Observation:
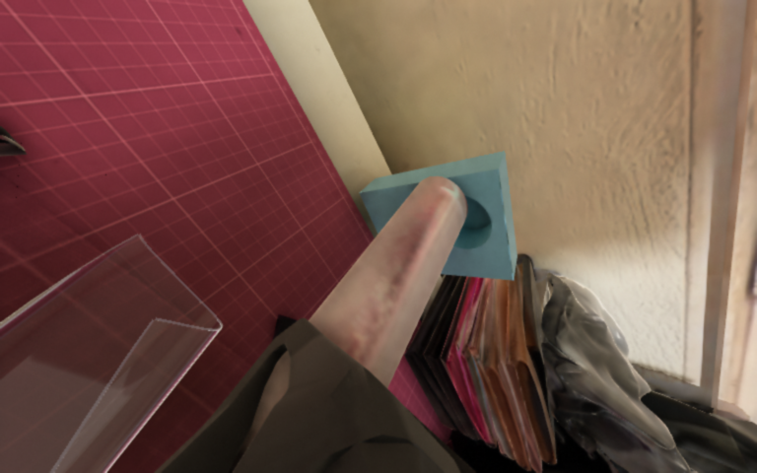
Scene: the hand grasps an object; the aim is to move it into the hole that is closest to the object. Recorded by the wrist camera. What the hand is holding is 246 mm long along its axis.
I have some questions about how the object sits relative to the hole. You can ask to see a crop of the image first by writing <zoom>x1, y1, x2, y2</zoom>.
<zoom>250, 70, 580, 400</zoom>
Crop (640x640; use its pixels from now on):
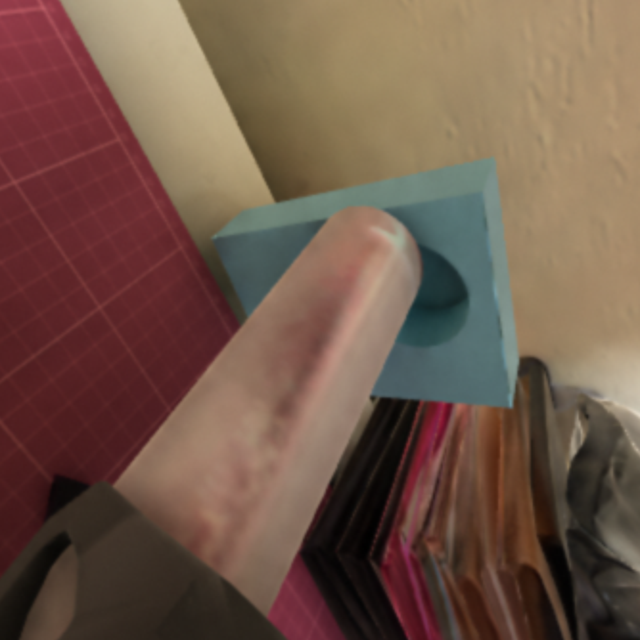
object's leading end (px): (368, 261)
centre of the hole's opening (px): (408, 297)
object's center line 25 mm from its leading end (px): (345, 299)
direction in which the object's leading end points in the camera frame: [0.49, -0.60, 0.63]
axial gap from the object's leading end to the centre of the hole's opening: 2.1 mm
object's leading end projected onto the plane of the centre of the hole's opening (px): (370, 258)
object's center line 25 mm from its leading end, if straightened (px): (346, 299)

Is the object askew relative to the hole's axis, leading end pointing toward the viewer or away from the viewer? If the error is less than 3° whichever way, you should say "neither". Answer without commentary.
neither

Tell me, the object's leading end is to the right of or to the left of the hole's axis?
left

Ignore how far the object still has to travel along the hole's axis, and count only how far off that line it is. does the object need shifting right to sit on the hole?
yes

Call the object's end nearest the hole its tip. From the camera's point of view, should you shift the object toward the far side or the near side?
The far side
